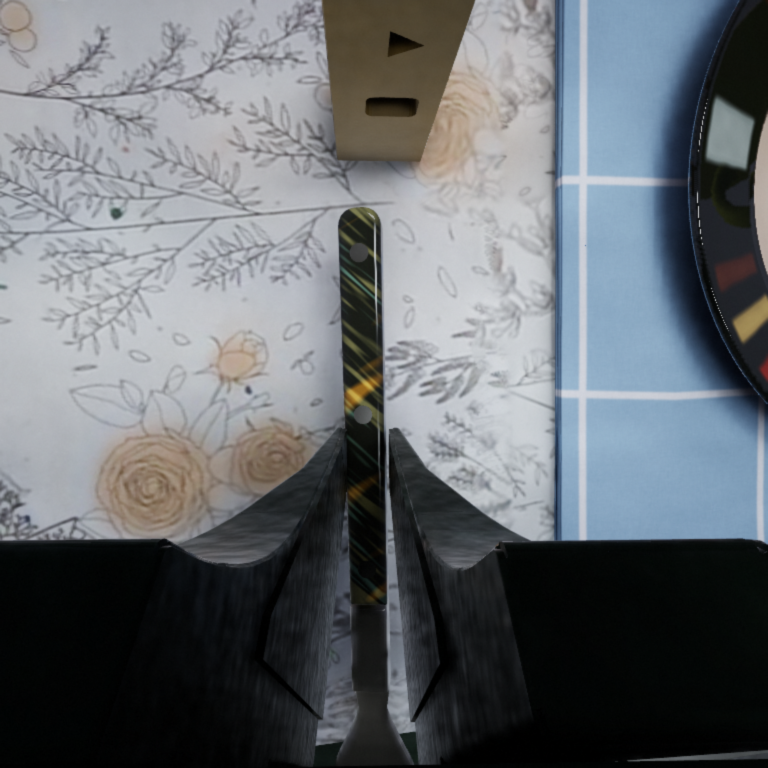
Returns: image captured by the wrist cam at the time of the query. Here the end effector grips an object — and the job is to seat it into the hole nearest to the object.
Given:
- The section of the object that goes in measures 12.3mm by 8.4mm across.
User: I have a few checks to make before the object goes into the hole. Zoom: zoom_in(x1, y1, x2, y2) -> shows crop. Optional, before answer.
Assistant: zoom_in(160, 0, 540, 380)
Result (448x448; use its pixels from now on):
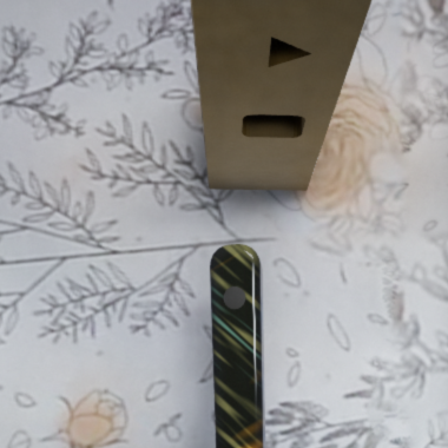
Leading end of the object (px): [236, 247]
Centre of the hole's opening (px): [273, 126]
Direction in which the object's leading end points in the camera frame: [-0.02, -1.00, -0.07]
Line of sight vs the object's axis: 74°
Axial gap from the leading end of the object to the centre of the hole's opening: 28.4 mm
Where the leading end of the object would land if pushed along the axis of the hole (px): [234, 127]
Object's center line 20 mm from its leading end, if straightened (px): [236, 329]
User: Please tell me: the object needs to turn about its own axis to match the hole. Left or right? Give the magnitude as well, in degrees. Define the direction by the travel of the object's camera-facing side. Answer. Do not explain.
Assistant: 10° right
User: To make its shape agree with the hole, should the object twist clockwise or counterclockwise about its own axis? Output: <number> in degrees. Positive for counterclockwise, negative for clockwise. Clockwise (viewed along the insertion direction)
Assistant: -10
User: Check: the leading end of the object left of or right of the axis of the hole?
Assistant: Left
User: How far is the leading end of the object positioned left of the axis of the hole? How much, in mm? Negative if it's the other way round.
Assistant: +9.2
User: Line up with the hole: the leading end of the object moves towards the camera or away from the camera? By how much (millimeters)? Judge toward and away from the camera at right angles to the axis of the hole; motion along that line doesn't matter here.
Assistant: 0.2 mm towards
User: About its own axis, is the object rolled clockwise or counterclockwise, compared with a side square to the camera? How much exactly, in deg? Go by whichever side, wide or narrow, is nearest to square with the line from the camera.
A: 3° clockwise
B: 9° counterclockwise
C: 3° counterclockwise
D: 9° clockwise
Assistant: B
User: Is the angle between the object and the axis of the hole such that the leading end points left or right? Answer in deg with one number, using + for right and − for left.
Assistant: -1
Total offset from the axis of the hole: 9.2 mm
